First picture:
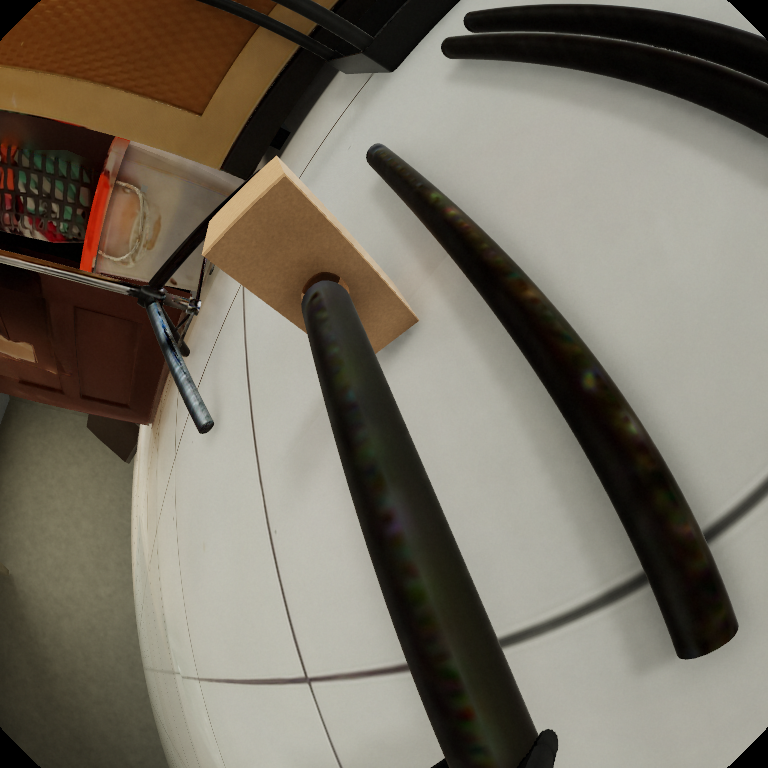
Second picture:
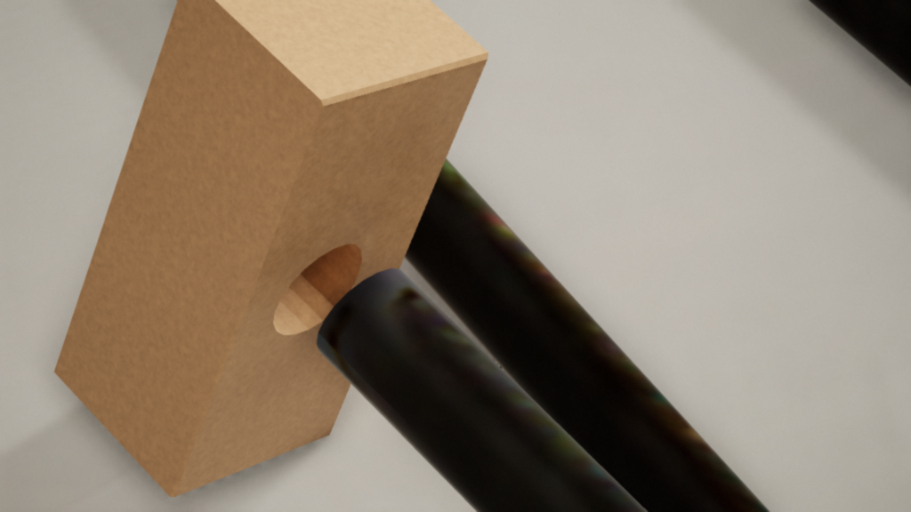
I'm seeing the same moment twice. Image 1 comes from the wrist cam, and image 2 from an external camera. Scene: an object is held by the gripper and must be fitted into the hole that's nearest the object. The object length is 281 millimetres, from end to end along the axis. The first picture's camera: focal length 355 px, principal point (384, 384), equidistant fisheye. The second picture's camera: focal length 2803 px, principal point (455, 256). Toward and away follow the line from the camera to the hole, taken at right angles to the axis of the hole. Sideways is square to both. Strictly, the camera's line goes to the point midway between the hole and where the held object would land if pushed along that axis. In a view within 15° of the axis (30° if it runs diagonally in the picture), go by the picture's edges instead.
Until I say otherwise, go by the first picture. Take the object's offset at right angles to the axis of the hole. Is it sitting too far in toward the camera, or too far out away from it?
Too far in toward the camera
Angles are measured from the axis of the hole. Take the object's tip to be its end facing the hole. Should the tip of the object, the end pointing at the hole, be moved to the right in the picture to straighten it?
No
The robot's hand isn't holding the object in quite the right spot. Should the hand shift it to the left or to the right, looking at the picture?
It should shift it to the right.
